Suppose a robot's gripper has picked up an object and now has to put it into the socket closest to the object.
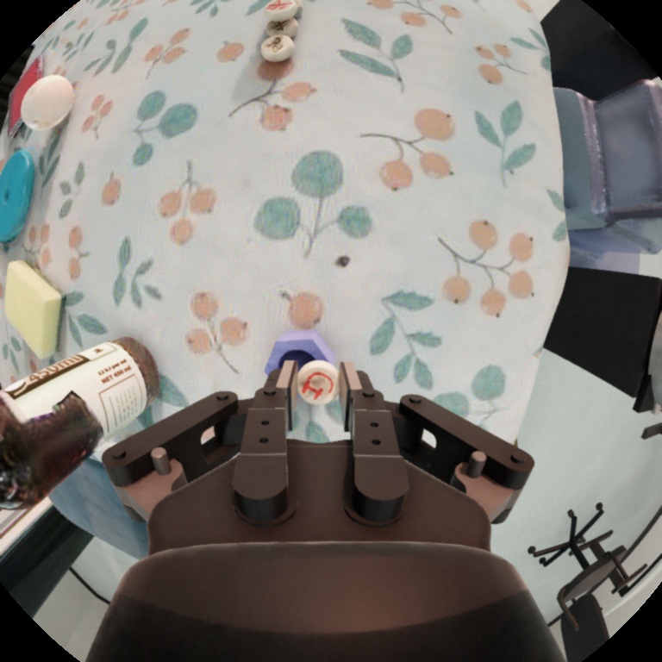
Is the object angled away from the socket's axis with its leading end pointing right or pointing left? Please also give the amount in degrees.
left, 4.4°
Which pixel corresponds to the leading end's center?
(318, 379)
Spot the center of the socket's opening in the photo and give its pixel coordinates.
(297, 369)
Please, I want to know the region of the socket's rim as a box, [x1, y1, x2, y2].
[277, 349, 318, 388]
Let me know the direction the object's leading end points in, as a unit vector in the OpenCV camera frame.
[-0.03, -0.24, 0.97]
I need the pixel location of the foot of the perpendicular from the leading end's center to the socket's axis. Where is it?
(294, 377)
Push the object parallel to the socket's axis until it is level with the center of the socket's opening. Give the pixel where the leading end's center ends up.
(320, 371)
